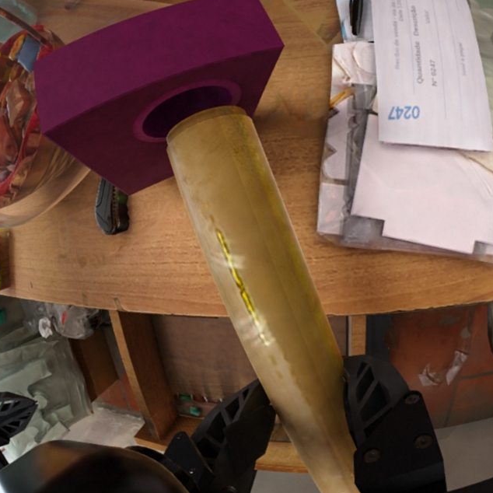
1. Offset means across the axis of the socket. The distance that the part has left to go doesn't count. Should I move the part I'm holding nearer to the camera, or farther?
I should move it nearer.
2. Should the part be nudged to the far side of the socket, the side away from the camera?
No
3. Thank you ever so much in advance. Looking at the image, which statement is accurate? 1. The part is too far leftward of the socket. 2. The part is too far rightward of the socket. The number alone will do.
2
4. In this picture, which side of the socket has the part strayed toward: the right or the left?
It has strayed toward the right.
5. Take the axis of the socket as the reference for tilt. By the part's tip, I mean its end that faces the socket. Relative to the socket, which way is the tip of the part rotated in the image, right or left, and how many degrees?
Right, 3 degrees
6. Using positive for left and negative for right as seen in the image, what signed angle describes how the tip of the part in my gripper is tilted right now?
-3°
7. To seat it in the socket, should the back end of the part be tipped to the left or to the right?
right
